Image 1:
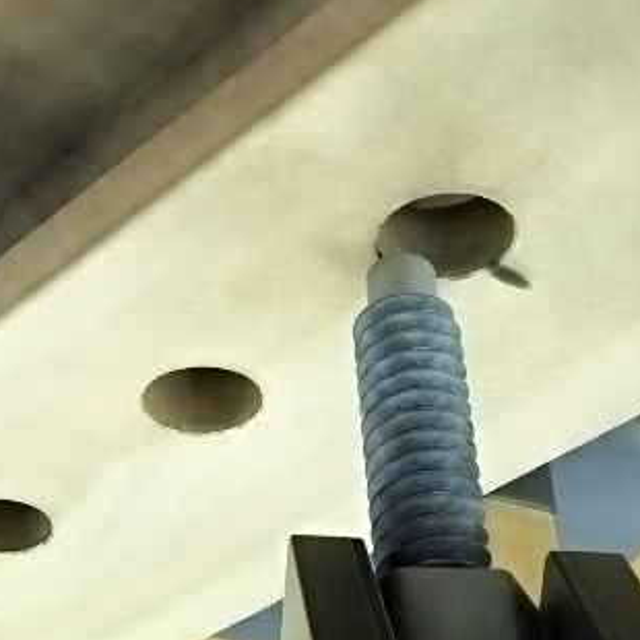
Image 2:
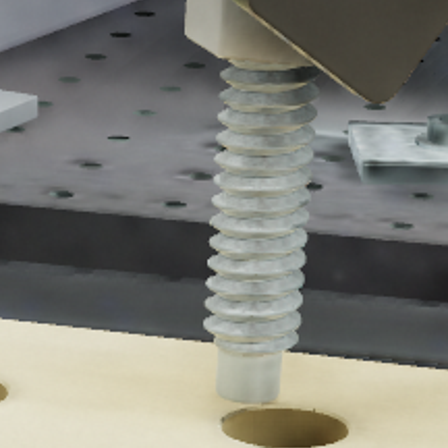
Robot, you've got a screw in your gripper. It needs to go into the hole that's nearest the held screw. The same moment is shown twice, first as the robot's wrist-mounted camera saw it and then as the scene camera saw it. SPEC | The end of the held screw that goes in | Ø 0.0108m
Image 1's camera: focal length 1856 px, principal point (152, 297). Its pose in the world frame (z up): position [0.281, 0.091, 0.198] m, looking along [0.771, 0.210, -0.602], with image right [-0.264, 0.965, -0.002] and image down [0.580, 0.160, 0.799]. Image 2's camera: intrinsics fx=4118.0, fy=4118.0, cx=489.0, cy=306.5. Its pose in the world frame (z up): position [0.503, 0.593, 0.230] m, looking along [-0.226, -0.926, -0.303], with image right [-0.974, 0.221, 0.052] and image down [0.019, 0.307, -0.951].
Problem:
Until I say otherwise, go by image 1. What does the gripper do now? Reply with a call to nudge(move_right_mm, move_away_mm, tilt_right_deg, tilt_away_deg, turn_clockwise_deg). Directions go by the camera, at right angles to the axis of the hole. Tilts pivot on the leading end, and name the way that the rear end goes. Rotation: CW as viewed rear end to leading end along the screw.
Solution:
nudge(5.2, -1.7, -1, 2, 0)
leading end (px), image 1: (399, 272)
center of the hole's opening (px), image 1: (446, 238)
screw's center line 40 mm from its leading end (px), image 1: (436, 605)
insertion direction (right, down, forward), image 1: [0.00, -0.80, 0.60]
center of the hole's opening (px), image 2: (285, 426)
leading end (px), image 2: (246, 395)
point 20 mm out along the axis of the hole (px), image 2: (291, 258)
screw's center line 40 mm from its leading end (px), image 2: (271, 54)
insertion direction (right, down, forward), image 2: [-0.05, 0.95, 0.30]
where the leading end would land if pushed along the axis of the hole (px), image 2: (246, 416)
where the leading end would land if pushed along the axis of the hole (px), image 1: (398, 254)
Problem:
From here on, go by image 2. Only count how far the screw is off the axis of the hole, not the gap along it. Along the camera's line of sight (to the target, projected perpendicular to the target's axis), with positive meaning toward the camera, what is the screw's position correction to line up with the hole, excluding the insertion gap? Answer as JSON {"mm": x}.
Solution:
{"mm": 3.2}
